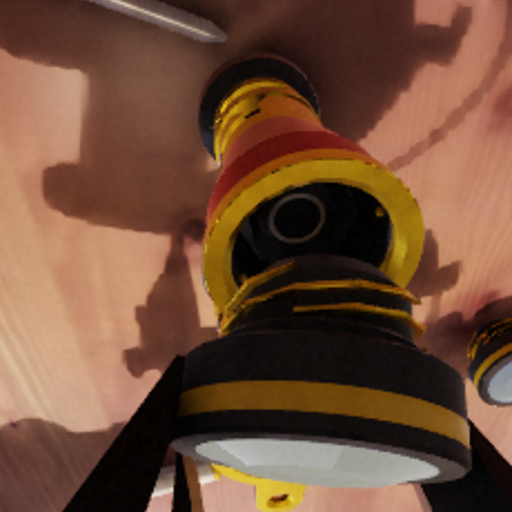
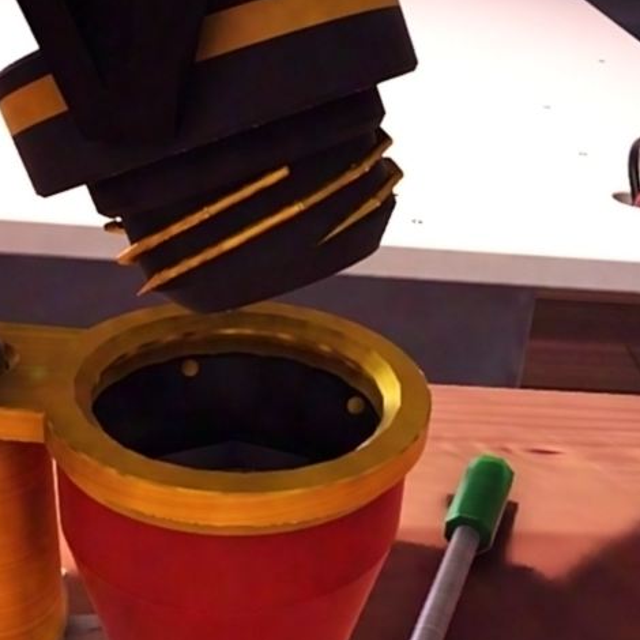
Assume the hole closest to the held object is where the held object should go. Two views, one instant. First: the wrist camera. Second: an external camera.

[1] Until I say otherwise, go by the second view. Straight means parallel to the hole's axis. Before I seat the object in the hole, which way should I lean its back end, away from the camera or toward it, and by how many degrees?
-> Toward the camera, by 16 degrees.
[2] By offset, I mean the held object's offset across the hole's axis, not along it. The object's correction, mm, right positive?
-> -5.5 mm
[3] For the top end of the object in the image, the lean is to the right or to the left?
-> left
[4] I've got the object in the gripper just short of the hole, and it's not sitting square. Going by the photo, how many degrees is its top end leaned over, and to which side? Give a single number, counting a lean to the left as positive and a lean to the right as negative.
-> 23°
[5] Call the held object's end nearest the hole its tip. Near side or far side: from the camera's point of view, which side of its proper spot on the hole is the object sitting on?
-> Far side
